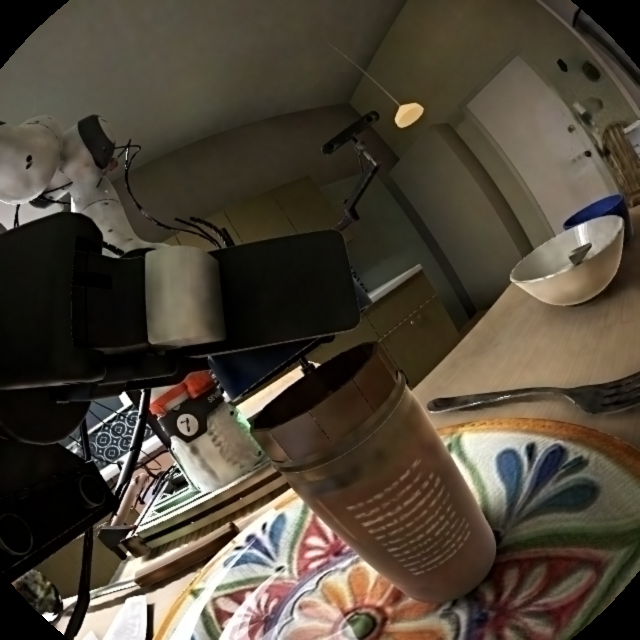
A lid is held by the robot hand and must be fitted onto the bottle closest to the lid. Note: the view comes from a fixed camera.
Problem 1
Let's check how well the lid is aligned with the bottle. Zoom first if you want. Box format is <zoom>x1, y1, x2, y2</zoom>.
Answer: <zoom>200, 240, 470, 510</zoom>
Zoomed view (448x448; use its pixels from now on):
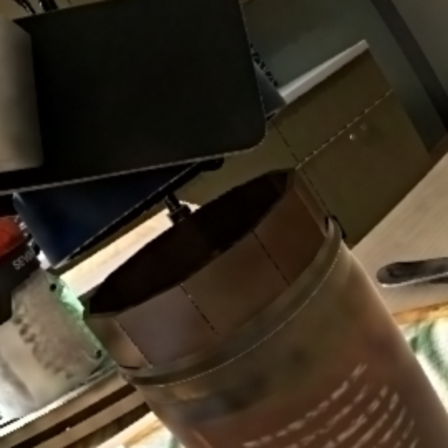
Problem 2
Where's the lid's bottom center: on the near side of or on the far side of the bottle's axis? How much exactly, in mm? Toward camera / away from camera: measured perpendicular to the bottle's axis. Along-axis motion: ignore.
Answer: 4.1 mm to the far side
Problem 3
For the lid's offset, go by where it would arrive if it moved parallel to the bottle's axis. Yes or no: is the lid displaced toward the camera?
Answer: No
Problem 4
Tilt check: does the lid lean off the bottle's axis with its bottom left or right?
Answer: Right
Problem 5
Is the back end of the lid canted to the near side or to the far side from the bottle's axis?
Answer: Far side
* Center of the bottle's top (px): (185,238)
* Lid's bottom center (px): (172,188)
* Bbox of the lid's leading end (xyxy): [53, 103, 286, 269]
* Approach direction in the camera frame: [0.54, 0.84, 0.02]
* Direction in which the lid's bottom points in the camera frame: [0.58, 0.81, -0.10]
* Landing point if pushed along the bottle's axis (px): (196,225)
